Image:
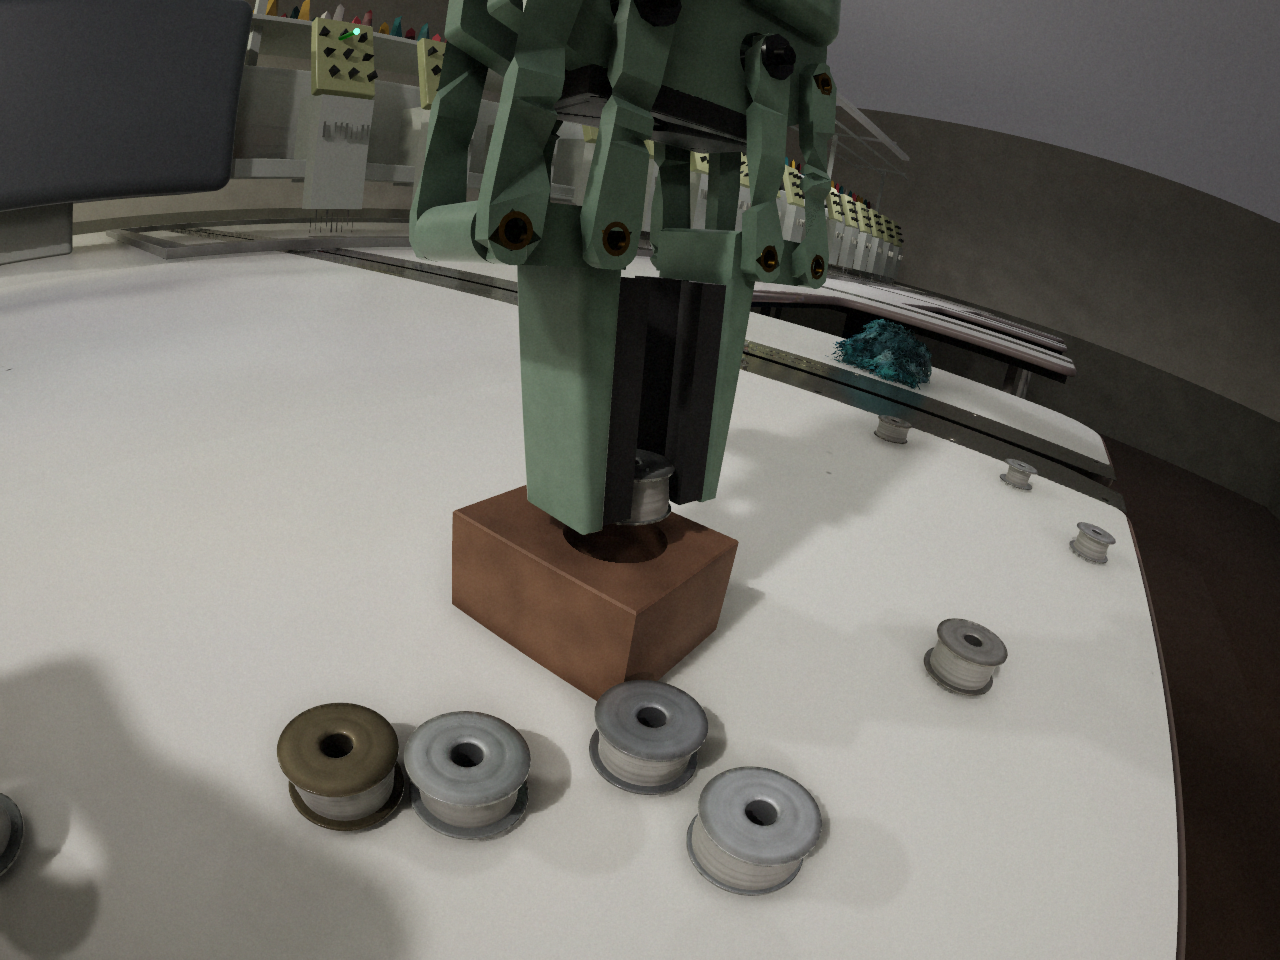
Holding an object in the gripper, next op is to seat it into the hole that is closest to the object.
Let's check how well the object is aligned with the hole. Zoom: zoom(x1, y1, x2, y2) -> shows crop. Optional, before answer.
zoom(520, 400, 730, 610)
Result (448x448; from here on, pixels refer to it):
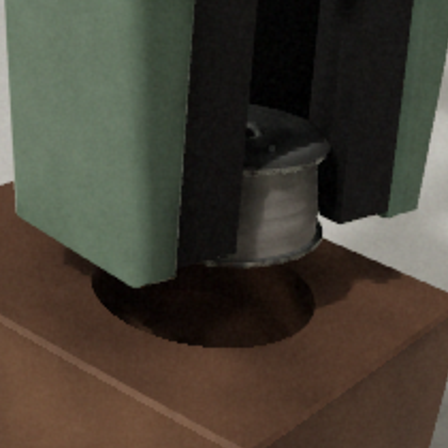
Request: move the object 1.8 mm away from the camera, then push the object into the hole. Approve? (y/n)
No. That move goes the wrong way. Tilt the object's upper end 3.7 deg right and 3.1 deg toward the camera, pivoting on its leading end. Shift the object 1.8 mm toward the camera. Then guide it straight in.
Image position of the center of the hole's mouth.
(203,288)
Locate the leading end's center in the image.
(220,231)
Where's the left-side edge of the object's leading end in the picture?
(119,221)
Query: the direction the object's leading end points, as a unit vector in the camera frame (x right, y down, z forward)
[-0.09, 0.94, 0.34]
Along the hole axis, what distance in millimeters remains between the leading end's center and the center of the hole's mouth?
6.3 mm
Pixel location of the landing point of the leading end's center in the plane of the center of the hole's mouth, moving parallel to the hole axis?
(212,281)
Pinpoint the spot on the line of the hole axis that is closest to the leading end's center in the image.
(211,237)
